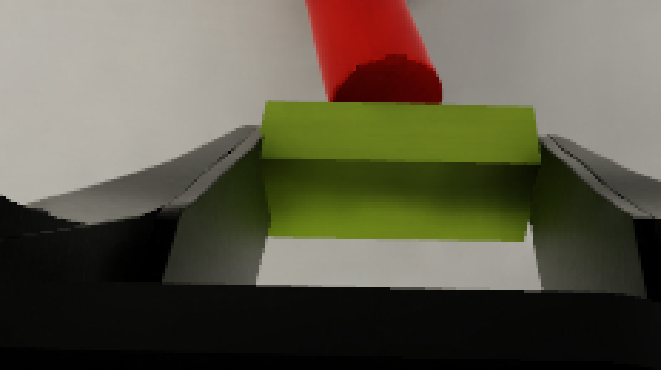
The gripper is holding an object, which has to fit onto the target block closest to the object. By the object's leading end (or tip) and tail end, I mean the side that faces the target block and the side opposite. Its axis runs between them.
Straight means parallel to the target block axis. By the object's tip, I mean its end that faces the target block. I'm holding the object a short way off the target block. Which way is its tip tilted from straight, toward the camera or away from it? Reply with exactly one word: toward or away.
toward

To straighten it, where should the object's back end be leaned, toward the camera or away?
It should be leaned toward the camera.

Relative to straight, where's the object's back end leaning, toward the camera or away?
It's leaning away from the camera.

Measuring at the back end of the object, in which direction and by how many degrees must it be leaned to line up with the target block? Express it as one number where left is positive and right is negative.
-16°
